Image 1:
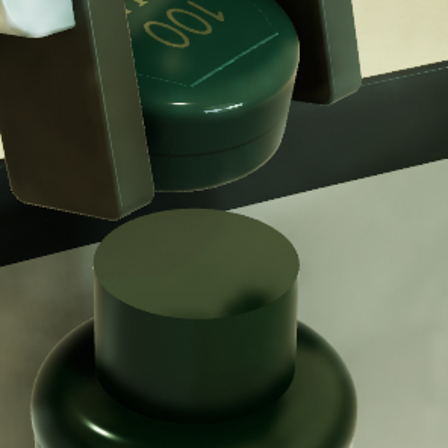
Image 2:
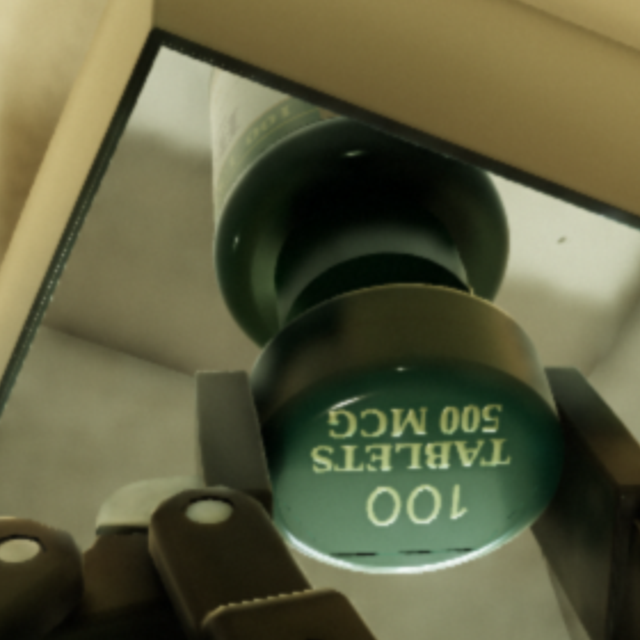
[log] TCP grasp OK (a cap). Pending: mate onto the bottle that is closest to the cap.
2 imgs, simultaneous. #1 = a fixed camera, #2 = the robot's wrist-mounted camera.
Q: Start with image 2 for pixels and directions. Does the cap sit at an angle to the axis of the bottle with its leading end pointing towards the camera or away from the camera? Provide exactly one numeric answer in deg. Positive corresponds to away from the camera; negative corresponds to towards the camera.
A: -9
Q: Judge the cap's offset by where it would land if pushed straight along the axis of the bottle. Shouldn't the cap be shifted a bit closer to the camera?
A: No
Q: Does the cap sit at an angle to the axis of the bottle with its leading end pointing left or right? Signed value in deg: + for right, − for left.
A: +3
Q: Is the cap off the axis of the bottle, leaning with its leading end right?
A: Yes
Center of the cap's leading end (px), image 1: (149, 111)
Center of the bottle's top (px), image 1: (196, 261)
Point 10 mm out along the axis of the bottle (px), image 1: (197, 204)
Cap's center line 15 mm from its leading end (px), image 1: (161, 24)
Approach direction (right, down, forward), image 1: [-0.03, 0.83, 0.56]
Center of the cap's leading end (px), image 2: (393, 391)
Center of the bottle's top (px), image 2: (381, 339)
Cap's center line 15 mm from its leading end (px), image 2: (407, 480)
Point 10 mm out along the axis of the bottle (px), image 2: (390, 378)
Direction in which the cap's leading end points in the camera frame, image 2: [-0.02, -0.61, 0.79]
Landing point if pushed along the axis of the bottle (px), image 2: (371, 297)
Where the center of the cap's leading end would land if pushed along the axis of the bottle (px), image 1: (149, 248)
